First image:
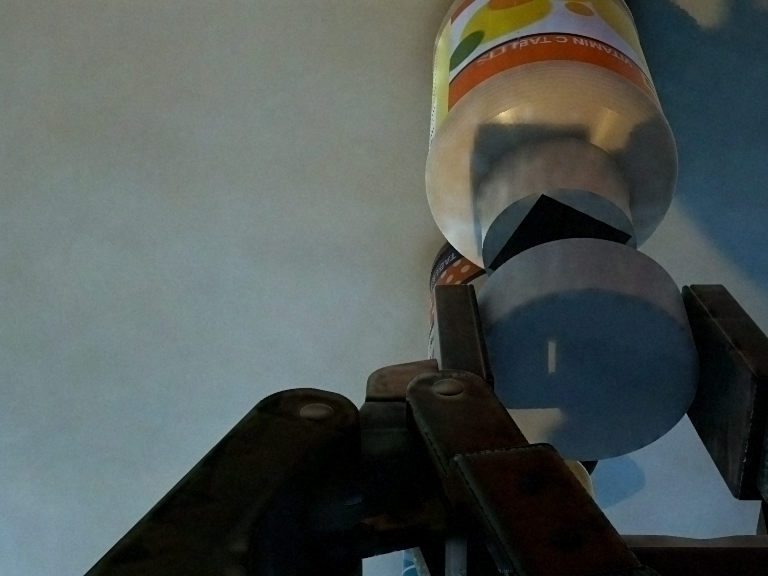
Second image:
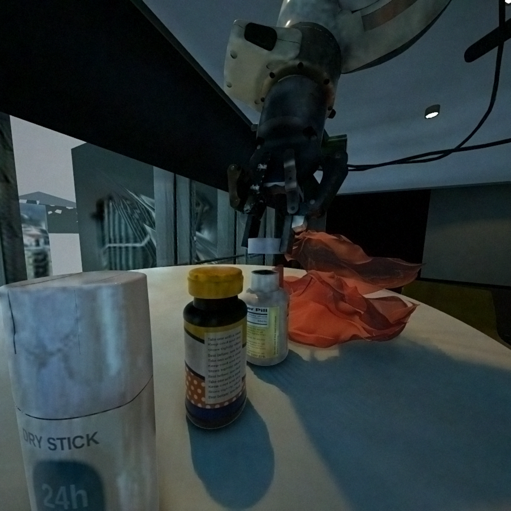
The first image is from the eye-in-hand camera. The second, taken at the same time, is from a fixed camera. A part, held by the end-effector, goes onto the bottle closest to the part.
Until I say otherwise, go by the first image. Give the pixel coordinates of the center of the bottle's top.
(558, 252)
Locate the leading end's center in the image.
(576, 327)
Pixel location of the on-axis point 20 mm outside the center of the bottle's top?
(566, 316)
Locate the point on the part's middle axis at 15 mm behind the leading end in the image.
(581, 380)
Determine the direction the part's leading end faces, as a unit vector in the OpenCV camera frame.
[0.10, -0.58, 0.81]
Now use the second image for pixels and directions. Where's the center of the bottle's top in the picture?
(264, 272)
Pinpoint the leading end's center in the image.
(266, 253)
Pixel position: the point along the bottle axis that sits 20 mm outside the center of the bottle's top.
(265, 254)
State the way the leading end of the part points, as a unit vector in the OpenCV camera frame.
[-0.01, 1.00, 0.04]
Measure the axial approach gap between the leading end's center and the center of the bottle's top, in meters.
0.0212 m
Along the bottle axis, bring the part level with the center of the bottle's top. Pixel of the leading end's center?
(265, 272)
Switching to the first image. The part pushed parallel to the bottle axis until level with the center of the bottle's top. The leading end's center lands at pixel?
(566, 258)
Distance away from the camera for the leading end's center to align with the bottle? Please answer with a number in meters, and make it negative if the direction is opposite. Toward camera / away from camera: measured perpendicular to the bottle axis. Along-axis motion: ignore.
-0.0018
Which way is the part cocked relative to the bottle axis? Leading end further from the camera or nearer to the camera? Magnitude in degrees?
Further, 4.2°
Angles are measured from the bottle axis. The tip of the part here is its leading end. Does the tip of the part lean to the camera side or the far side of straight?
It leans to the far side, by 4.2°.
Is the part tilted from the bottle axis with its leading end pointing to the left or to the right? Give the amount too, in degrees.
Right, 1.1°
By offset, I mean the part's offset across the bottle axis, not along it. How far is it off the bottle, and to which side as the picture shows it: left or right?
1.5 mm to the right
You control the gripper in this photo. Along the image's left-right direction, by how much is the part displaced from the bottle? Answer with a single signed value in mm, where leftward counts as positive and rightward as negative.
-1.5 mm
